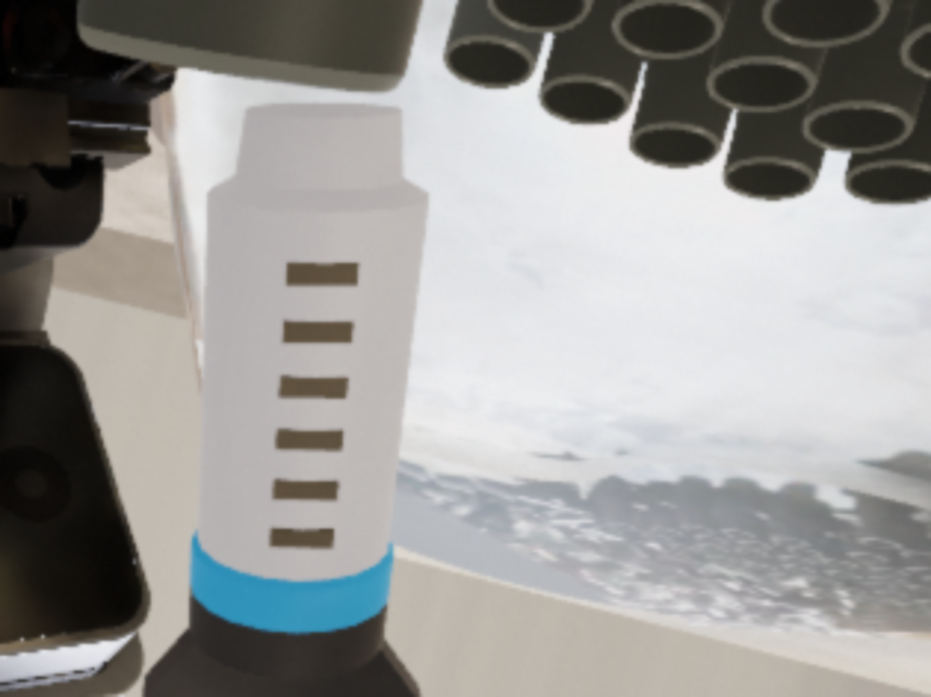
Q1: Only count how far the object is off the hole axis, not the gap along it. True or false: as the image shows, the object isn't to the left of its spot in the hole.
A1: True
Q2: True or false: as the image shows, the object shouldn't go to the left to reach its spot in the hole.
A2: False
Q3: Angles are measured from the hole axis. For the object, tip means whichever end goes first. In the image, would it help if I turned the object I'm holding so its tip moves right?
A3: Yes
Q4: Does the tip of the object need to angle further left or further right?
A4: Further right
